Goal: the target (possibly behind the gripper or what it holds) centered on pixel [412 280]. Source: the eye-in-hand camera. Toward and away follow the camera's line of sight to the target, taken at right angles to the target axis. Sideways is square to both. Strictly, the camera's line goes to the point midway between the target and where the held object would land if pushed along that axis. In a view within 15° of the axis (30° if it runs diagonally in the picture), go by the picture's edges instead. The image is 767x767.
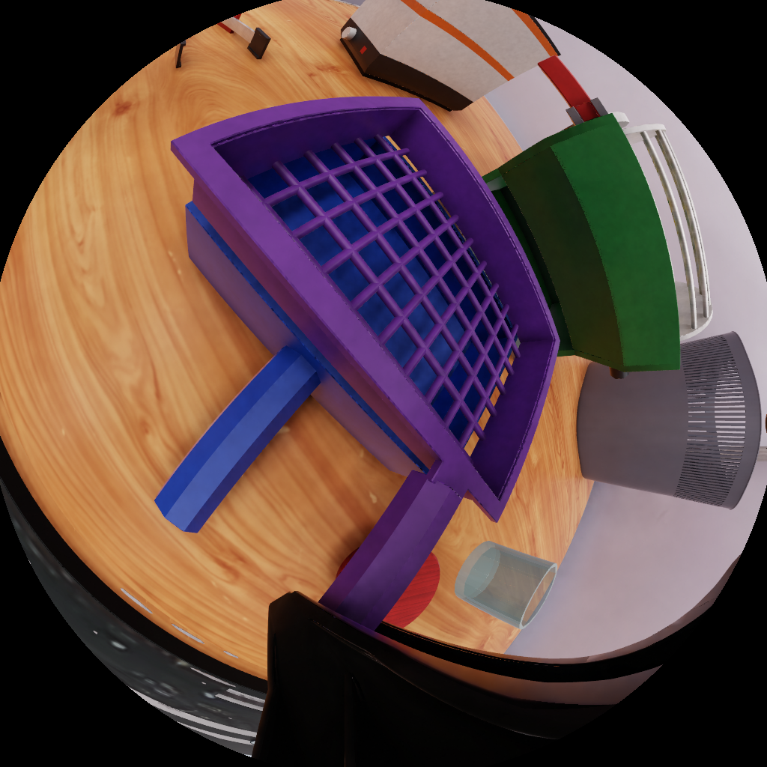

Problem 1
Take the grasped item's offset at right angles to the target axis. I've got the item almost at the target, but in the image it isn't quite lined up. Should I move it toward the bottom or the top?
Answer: top
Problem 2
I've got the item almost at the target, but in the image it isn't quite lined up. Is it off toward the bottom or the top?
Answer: bottom
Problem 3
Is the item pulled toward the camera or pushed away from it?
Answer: pulled
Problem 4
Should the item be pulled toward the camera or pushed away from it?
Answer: pushed
